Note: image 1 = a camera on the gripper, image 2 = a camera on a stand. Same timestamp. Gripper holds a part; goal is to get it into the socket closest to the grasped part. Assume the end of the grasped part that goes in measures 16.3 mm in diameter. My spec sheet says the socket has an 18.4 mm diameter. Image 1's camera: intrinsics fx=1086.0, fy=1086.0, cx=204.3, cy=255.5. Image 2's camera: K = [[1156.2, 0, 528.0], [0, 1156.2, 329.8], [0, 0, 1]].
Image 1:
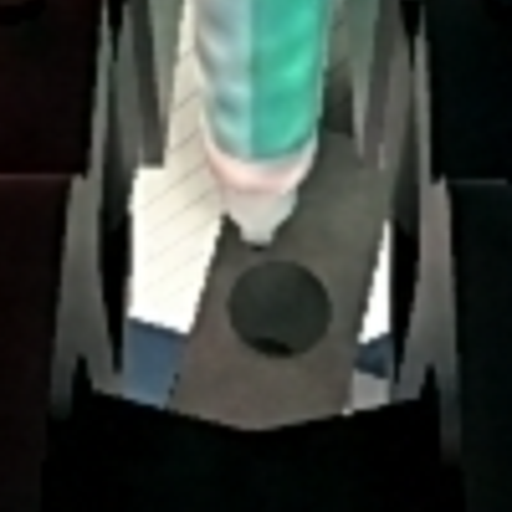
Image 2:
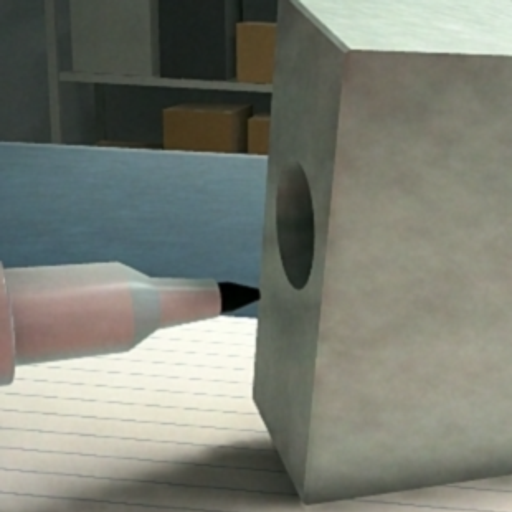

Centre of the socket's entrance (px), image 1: (279, 308)
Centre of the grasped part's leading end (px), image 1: (257, 247)
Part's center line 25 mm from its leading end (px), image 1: (258, 173)
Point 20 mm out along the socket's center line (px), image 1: (291, 259)
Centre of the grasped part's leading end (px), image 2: (258, 294)
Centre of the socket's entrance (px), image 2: (294, 224)
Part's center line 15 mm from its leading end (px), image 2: (146, 304)
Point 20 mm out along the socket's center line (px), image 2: (145, 229)
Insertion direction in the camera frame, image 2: [0.88, -0.08, 0.46]
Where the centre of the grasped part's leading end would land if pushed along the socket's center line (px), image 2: (303, 291)
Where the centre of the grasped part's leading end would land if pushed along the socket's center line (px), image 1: (255, 262)
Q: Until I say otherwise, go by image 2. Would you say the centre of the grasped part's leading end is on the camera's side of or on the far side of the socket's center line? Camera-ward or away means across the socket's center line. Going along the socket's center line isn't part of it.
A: Camera's side
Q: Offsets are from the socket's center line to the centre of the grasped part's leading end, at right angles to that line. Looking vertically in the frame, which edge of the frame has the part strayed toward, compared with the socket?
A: The bottom edge
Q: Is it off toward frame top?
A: No
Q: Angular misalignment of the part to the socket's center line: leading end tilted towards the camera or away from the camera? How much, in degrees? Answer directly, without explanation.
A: 4° away
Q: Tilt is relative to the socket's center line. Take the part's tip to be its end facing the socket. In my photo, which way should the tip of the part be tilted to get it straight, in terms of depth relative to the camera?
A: Toward the camera
